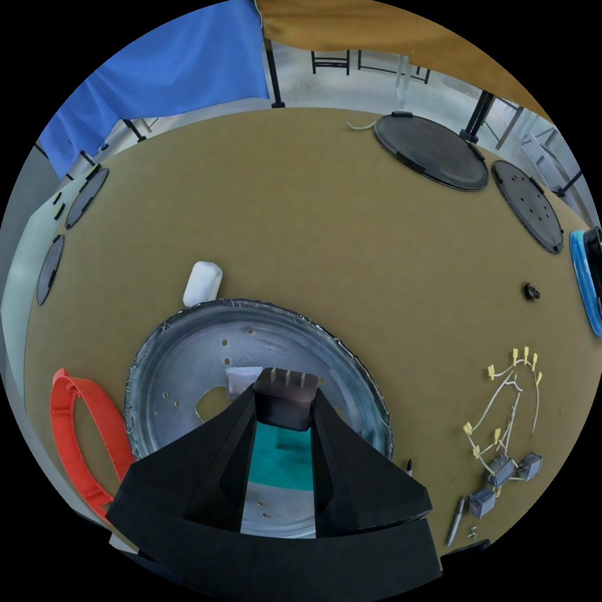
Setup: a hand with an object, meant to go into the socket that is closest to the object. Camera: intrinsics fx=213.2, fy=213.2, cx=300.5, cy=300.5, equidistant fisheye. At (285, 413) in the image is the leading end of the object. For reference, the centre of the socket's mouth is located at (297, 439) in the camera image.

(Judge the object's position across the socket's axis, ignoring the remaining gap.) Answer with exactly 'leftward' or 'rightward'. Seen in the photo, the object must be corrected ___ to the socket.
rightward
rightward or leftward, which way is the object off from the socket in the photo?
leftward
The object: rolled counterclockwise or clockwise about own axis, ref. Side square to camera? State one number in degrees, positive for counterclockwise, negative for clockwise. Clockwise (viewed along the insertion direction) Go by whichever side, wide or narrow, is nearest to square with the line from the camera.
-13
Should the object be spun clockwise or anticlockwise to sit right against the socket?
anticlockwise
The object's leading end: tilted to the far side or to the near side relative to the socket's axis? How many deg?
far side, 13 degrees
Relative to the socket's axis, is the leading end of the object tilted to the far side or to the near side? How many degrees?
far side, 13 degrees
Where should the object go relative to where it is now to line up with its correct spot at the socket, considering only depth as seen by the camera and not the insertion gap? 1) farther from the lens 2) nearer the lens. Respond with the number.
1
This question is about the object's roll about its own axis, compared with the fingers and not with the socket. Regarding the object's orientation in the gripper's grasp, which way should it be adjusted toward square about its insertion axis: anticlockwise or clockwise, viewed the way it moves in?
Anticlockwise
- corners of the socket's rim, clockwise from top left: (277, 426), (322, 430), (321, 453), (269, 447)
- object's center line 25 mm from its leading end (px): (286, 376)
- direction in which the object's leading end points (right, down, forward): [-0.06, 0.95, 0.29]
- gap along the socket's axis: 27.5 mm
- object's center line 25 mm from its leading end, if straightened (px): (286, 370)
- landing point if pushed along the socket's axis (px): (284, 449)
